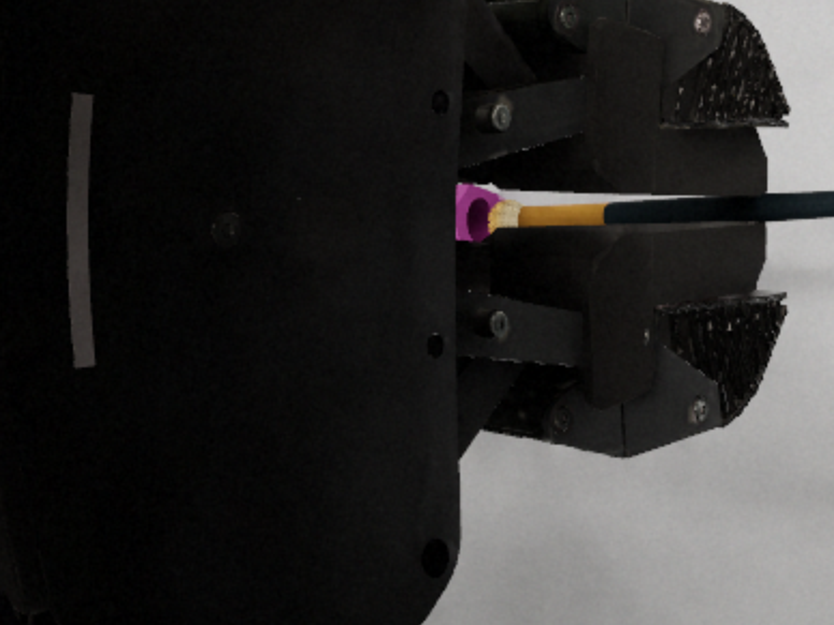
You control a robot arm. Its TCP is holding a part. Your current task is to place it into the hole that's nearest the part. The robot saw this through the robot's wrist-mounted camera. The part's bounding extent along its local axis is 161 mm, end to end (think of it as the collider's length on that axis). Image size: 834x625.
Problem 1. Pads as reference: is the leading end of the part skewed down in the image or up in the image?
down
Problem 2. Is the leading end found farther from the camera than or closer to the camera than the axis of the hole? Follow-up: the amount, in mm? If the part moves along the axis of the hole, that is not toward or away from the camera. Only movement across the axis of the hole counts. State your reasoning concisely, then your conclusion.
Leading end at (493, 221), hole at (479, 220)
Gap along the axis ≈ 11.4 mm
Pushed straight in, it lands at (471, 222)
Its miss has a component of 8.5 px closer to the camera
Scale that way ≈ 2.36 px/mm
Offset = 8.5 / 2.36 = 3.6 mm
Answer: 3.6 mm closer
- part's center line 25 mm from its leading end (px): (546, 218)
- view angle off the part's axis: 40°
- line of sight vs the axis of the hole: 38°
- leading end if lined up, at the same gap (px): (501, 219)
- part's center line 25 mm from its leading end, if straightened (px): (545, 218)
